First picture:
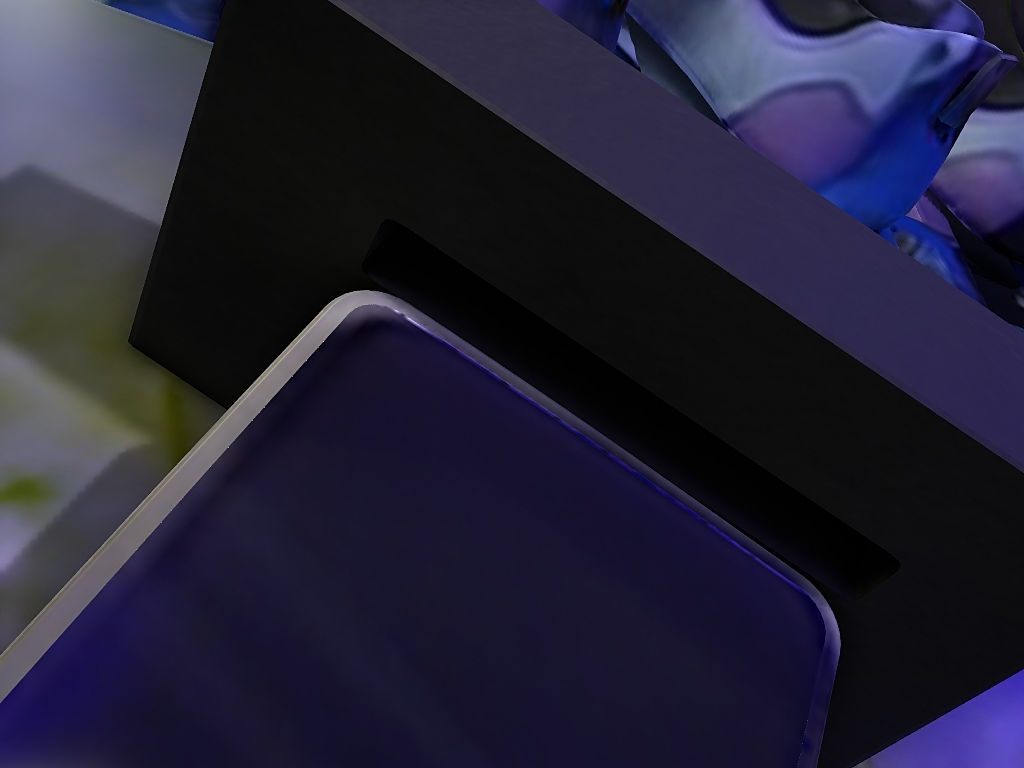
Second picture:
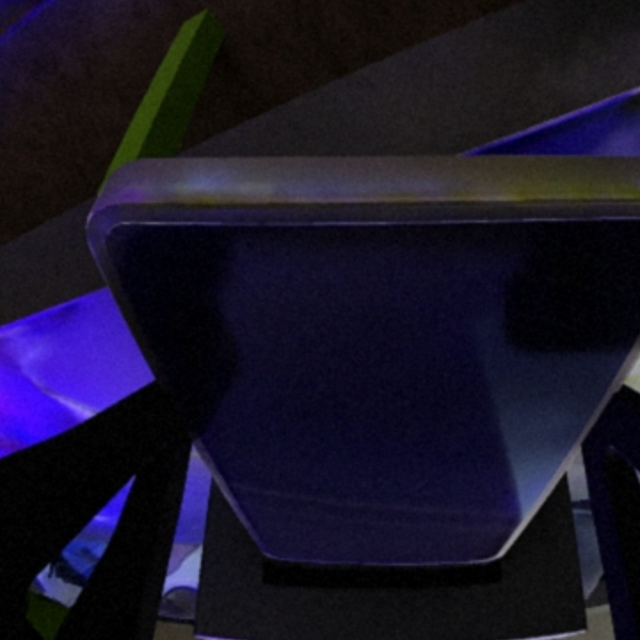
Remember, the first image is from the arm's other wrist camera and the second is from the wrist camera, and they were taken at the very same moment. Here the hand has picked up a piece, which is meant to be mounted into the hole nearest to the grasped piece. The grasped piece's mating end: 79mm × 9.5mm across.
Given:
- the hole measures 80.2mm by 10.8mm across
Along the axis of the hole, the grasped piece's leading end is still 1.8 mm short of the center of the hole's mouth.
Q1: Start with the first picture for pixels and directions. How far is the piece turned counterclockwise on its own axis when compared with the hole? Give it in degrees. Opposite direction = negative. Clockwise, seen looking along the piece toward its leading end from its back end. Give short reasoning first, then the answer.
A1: Across its leading end, its midline runs from (378, 305) to (806, 600)
Matched to the hole, that would run from (377, 308) to (809, 598)
So it's rolled about 1° clockwise
Answer: -1
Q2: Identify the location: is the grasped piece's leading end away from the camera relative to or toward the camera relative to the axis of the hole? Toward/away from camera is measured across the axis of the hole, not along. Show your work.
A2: Leading end at (594, 454), hole at (626, 414)
Gap along the axis ≈ 1.8 mm
Pushed straight in, it lands at (598, 446)
Its miss has a component of 40.6 px away from the camera
Scale that way ≈ 5.61 px/mm
Offset = 40.6 / 5.61 = 7.2 mm
Answer: Away
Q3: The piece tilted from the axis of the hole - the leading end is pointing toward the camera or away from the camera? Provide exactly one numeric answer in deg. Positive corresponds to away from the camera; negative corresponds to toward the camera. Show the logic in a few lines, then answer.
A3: Leading end at (594, 454)
30 mm back along its center line: (508, 622)
If it were straight, that would be at (513, 616)
The difference has a component of 8.1 px away from the camera
At about 5.38 px/mm, that's 8.1 / 5.38 = 1.5 mm
Its back end leans asin(1.5 / 30) = 3° that way, so its leading end points toward the camera
Answer: -3
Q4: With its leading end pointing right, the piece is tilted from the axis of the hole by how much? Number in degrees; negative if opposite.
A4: 0
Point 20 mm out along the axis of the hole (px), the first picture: (577, 514)
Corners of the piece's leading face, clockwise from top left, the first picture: (391, 283), (828, 585), (785, 615), (367, 326)
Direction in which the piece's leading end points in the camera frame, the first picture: [0.38, -0.60, 0.71]
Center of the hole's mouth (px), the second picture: (382, 573)
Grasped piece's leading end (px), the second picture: (382, 552)
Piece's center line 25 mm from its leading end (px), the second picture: (383, 532)
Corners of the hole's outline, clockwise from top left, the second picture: (263, 554), (499, 553), (501, 582), (261, 584)
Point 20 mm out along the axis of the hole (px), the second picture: (383, 563)
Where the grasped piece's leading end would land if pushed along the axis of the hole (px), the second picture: (382, 553)
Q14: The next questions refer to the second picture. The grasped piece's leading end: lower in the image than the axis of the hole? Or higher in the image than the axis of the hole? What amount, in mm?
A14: 7.4 mm higher
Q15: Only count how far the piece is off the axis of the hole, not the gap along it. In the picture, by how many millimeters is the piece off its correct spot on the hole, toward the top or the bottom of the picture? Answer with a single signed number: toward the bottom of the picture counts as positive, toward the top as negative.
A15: -7.4 mm
